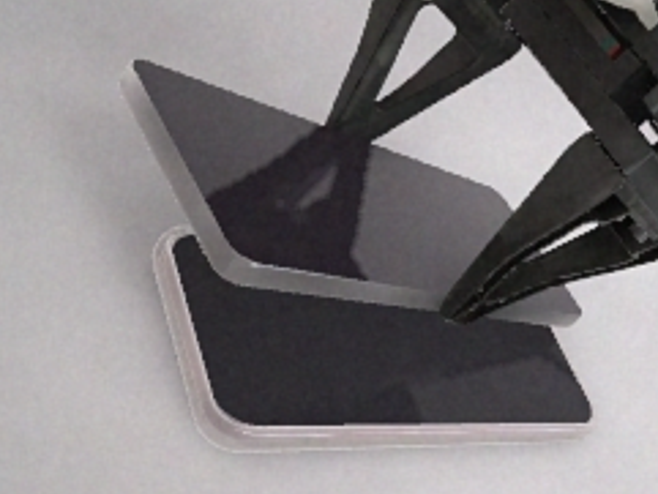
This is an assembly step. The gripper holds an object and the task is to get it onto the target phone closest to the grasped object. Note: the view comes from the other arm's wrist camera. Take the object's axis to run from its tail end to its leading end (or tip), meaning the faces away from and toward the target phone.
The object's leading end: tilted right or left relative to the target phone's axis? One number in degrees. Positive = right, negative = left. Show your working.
Leading end at (392, 231)
10 mm back along its center line: (410, 211)
If it were straight, that would be at (406, 210)
The difference has a component of 2.9 px right
At about 3.11 px/mm, that's 2.9 / 3.11 = 0.9 mm
Its tail end leans asin(0.9 / 10) = 5° that way, so its leading end points left
So: -5
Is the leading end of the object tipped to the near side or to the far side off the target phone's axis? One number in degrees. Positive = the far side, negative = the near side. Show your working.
Leading end at (392, 231)
10 mm back along its center line: (410, 211)
If it were straight, that would be at (406, 210)
The difference has a component of 2.2 px to the far side
At about 1.53 px/mm, that's 2.2 / 1.53 = 1.4 mm
Its tail end leans asin(1.4 / 10) = 8° that way, so its leading end points to the near side
So: -8
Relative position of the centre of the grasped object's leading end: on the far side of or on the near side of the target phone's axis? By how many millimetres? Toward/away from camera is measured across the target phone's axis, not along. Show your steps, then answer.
Leading end at (392, 231), target phone at (413, 339)
Gap along the axis ≈ 17.7 mm
Pushed straight on, it lands at (369, 266)
Its miss has a component of 34.6 px to the far side
Scale that way ≈ 1.71 px/mm
Offset = 34.6 / 1.71 = 20.2 mm
So: far side, 20.2 mm
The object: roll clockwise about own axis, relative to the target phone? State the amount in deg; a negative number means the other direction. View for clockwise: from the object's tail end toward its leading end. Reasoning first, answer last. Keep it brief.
Across its leading end, its midline runs from (344, 155) to (444, 314)
Matched to the target phone, that would run from (357, 160) to (432, 311)
So it's rolled about 9° counterclockwise
So: -9
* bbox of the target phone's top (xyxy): [162, 226, 602, 429]
